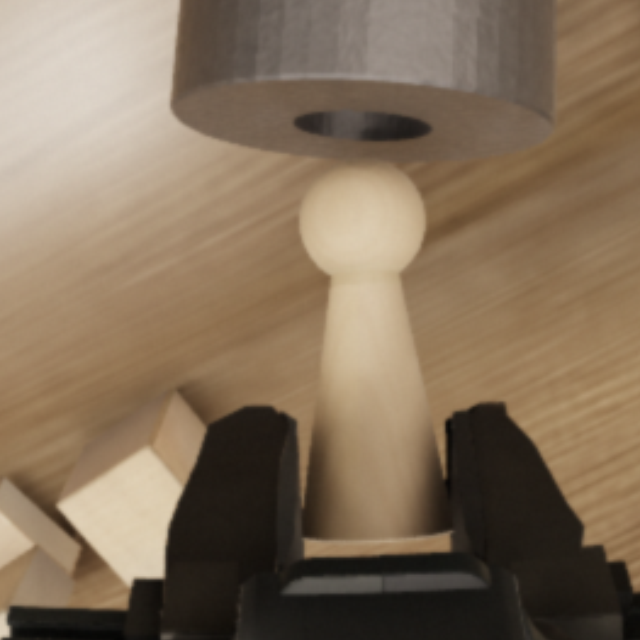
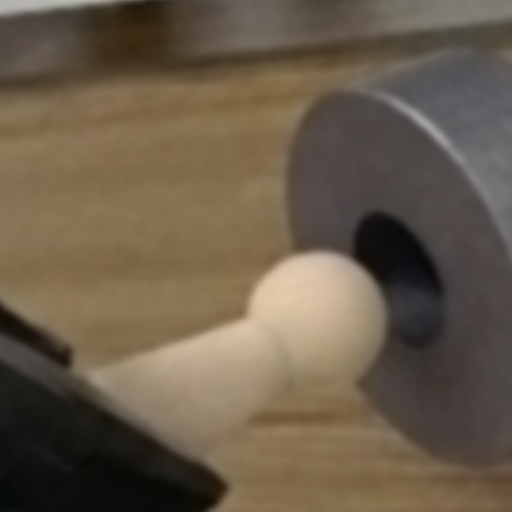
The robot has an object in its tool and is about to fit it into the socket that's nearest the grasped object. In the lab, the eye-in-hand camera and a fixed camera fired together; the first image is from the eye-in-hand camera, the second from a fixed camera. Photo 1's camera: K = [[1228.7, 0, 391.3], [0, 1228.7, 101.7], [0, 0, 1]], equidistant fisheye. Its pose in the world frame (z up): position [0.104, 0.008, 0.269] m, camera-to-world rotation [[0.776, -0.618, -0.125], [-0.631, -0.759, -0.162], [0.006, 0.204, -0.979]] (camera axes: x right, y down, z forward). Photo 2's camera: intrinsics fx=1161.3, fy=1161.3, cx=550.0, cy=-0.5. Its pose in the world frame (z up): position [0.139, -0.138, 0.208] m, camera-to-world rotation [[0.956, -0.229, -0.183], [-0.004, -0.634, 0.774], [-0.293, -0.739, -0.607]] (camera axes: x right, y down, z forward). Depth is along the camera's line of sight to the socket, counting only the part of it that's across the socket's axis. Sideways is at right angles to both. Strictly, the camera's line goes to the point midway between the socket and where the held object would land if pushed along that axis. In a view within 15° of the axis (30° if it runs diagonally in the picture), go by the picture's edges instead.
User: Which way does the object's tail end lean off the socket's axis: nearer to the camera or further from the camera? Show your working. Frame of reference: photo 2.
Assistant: If it were straight, the object would be seen about 62° from end-on
It's seen about 57° from end-on
Its tail end leans 62 - 57 = 5° nearer to the camera, so its leading end points further from the camera
So: nearer

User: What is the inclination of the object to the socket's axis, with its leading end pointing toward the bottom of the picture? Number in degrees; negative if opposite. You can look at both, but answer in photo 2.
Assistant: -3
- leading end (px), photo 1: (359, 159)
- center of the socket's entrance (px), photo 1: (362, 126)
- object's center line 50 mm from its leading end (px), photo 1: (374, 469)
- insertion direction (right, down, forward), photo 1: [0.05, -0.97, 0.23]
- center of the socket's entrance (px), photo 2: (397, 280)
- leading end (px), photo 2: (368, 292)
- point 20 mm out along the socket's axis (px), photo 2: (288, 337)
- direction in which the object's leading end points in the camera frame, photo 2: [0.63, -0.26, 0.73]
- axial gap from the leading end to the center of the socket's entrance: 5.6 mm
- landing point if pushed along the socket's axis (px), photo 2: (396, 277)
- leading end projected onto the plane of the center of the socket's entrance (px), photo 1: (361, 125)

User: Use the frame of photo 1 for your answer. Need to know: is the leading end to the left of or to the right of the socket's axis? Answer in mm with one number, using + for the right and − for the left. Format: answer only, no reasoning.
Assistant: -0.2
